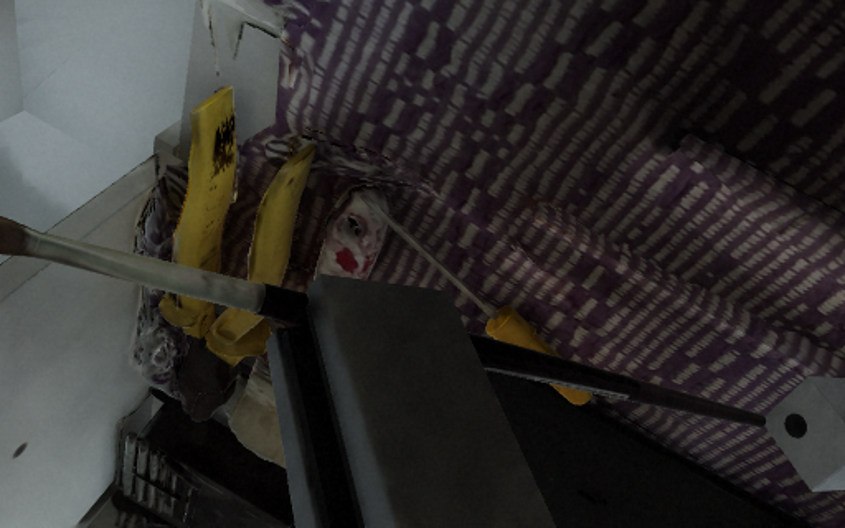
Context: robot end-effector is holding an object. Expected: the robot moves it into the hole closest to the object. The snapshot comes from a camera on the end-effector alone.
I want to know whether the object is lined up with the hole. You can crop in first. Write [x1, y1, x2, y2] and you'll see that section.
[655, 300, 845, 490]
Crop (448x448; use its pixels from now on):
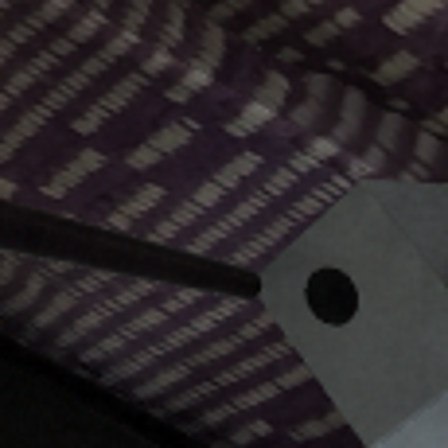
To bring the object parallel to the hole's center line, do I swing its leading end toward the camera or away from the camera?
Toward
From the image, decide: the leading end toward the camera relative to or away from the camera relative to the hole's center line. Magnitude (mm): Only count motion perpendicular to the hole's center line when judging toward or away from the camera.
Away, 6 mm
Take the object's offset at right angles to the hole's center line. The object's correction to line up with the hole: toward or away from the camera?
Toward
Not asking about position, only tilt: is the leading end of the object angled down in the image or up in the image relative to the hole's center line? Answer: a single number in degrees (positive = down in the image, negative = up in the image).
7
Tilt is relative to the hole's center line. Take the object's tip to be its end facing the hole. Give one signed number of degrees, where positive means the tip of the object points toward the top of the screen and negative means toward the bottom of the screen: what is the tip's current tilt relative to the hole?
-7
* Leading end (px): (252, 285)
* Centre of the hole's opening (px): (331, 296)
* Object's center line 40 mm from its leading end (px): (24, 230)
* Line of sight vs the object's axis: 29°
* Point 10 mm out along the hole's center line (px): (266, 295)
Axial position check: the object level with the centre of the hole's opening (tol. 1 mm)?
No
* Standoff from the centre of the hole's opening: 4 mm
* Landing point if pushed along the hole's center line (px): (280, 286)
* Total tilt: 12°
